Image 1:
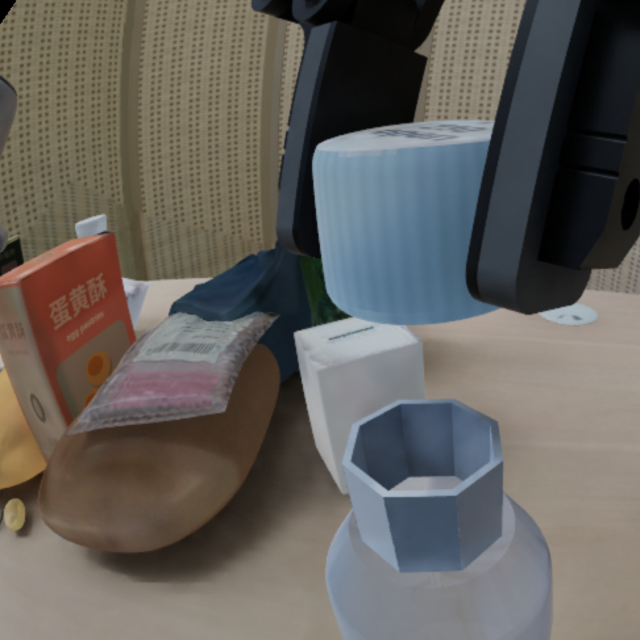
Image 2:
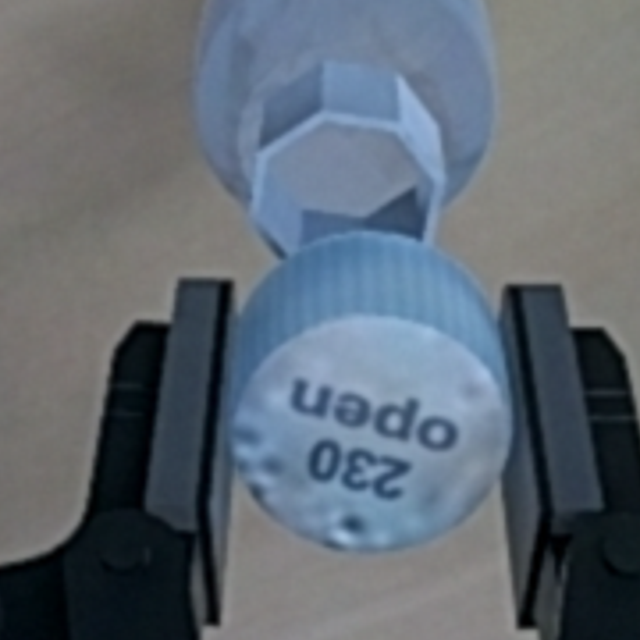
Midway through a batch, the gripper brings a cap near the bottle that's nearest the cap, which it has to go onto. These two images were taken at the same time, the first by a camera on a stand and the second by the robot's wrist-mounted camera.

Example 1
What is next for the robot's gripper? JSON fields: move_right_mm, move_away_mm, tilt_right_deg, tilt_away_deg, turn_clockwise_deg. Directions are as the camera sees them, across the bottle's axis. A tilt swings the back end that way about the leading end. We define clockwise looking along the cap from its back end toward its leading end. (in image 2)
{"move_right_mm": -2.4, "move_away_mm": -7.7, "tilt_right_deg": 0, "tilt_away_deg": 7, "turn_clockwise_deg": 0}
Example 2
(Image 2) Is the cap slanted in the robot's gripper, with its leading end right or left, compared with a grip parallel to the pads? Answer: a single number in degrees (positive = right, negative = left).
0
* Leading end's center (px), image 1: (434, 273)
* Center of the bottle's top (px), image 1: (422, 441)
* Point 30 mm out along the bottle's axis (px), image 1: (414, 268)
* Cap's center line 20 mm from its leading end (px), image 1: (428, 146)
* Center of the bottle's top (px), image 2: (345, 201)
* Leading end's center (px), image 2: (366, 352)
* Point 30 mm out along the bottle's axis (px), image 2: (346, 315)
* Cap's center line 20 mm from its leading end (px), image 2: (370, 430)
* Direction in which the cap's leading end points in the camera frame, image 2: [-0.02, -0.30, 0.95]
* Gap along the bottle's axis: 27 mm
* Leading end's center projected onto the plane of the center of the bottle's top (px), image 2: (363, 248)
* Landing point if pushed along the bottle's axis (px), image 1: (437, 415)
